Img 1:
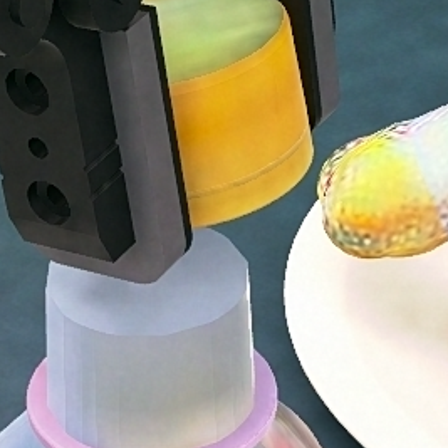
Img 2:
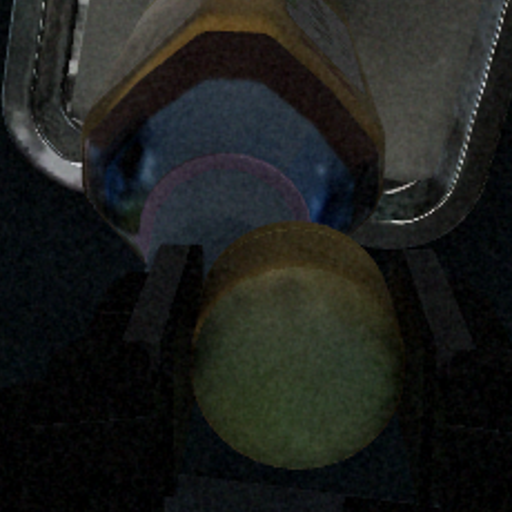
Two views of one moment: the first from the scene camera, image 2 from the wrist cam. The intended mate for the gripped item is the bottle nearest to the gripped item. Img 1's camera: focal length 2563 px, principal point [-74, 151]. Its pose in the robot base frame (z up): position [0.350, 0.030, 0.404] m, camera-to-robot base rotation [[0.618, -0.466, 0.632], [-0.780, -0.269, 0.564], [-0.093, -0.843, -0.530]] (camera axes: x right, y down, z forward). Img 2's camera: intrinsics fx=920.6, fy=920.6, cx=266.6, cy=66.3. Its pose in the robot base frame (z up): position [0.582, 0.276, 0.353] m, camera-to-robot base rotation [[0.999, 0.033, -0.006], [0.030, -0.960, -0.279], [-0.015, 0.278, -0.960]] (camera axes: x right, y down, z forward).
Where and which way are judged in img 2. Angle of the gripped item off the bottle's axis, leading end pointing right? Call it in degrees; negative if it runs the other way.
1
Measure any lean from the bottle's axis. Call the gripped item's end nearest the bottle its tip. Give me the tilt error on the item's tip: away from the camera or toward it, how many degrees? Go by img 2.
Away from the camera, 10°
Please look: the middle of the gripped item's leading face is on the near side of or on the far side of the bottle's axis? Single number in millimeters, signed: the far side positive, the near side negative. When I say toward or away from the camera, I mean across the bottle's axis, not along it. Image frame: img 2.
-1
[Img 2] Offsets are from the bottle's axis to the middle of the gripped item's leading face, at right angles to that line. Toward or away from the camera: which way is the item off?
Toward the camera
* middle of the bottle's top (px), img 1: [147, 275]
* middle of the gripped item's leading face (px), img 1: [194, 171]
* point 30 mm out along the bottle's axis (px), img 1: [135, 80]
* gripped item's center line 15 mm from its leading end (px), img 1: [173, 71]
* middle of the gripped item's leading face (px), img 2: [294, 313]
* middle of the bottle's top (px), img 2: [220, 287]
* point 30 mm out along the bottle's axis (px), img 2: [207, 393]
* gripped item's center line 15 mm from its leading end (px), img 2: [295, 351]
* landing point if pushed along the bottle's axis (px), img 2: [293, 286]
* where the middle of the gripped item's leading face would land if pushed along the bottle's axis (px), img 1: [196, 226]
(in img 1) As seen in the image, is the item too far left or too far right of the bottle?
Too far right
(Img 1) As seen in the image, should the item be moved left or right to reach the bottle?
Left
